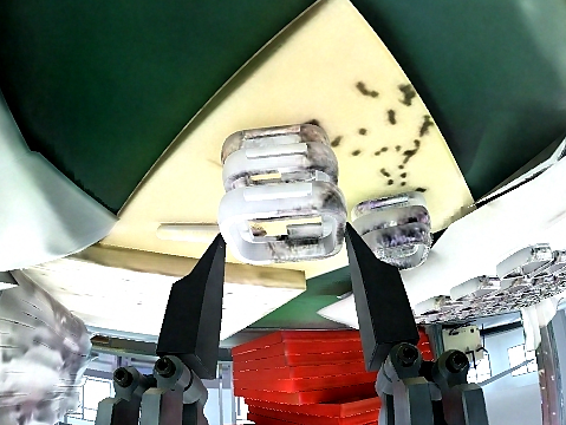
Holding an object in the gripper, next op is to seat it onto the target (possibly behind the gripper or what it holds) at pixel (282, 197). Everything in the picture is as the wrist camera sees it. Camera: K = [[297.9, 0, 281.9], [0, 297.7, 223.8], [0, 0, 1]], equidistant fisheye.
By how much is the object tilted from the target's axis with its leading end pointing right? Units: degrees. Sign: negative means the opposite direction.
1

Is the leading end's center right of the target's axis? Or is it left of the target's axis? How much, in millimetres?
0 mm

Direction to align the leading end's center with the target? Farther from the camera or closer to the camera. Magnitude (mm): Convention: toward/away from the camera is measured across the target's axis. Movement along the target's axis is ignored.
1 mm farther

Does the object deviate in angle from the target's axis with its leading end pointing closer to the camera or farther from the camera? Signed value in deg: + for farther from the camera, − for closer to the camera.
3

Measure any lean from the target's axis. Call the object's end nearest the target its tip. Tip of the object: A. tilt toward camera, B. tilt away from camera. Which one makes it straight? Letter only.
A

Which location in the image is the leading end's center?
(284, 216)

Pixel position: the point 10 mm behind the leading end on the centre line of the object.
(284, 237)

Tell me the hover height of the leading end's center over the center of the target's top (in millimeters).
10

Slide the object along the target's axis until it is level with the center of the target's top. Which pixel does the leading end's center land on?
(282, 196)
